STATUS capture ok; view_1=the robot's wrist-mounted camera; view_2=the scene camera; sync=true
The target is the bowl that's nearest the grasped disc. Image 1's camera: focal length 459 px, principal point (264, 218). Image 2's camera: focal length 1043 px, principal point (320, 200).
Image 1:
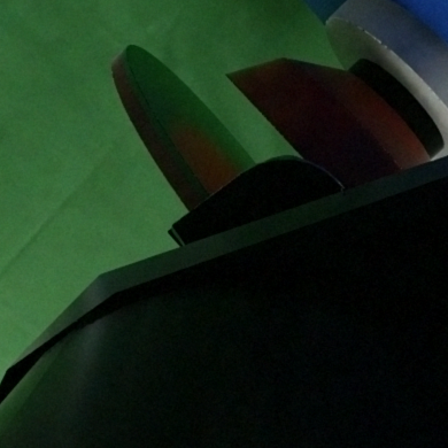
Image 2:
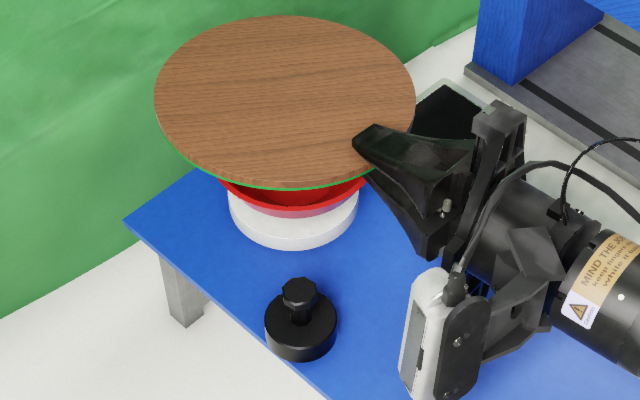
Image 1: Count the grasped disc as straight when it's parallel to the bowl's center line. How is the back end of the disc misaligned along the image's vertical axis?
Tilted up
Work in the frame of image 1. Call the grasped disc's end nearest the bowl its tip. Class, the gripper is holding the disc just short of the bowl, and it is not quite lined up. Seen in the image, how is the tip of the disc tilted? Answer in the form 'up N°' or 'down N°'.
down 5°
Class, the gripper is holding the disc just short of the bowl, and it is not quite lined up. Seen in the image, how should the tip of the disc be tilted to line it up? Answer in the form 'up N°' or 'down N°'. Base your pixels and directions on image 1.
up 5°
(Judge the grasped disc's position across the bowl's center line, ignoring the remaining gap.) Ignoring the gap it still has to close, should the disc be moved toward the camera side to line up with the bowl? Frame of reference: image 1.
Yes
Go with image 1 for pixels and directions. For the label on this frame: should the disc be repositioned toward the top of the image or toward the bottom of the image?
Bottom
